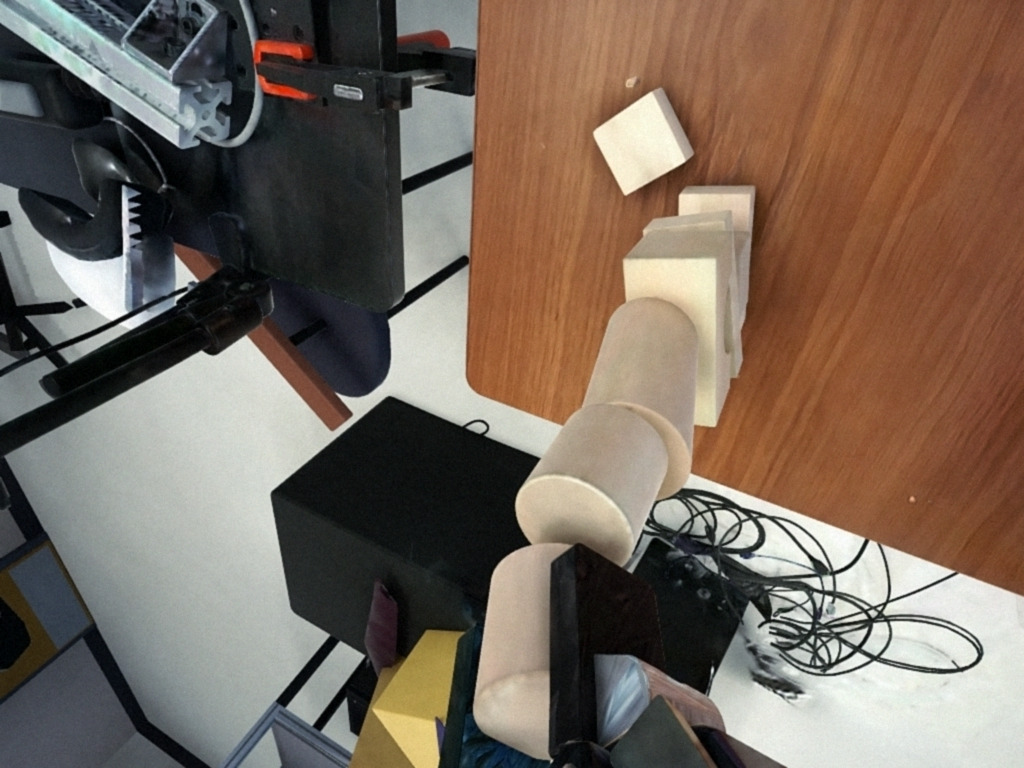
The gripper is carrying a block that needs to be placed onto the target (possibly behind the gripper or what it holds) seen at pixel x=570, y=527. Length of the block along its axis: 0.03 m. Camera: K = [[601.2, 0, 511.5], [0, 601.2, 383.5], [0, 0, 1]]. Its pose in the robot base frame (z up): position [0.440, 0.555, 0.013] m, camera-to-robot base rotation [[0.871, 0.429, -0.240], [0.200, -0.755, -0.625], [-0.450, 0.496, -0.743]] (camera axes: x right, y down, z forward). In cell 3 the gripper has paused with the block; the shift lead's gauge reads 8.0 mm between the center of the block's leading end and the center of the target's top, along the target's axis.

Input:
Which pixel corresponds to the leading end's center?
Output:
x=555, y=587
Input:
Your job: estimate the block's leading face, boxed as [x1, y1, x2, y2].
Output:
[491, 541, 619, 627]
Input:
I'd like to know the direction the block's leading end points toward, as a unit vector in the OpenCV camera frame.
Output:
[0.09, -0.53, 0.84]
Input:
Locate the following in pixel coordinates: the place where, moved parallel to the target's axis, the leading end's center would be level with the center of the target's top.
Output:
x=568, y=561
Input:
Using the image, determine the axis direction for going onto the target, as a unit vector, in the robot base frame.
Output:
[0.00, 0.00, -1.00]
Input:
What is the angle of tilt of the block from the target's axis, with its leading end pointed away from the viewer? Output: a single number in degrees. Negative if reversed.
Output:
8
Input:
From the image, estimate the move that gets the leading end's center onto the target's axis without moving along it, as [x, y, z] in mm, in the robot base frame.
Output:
[-2.7, 10.8, 0.0]
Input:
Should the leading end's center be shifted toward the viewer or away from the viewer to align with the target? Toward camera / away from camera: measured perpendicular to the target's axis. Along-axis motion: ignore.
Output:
toward
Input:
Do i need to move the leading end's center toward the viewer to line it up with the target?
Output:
yes
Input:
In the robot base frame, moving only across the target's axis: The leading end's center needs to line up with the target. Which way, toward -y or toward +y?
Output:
+y
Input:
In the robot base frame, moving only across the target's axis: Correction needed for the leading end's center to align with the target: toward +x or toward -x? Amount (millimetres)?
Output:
3 mm -x
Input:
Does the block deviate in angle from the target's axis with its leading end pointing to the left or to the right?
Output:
left
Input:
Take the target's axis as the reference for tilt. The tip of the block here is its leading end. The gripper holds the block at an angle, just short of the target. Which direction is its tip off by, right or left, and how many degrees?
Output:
Left, 20 degrees
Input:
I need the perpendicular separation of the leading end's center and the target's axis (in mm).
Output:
11
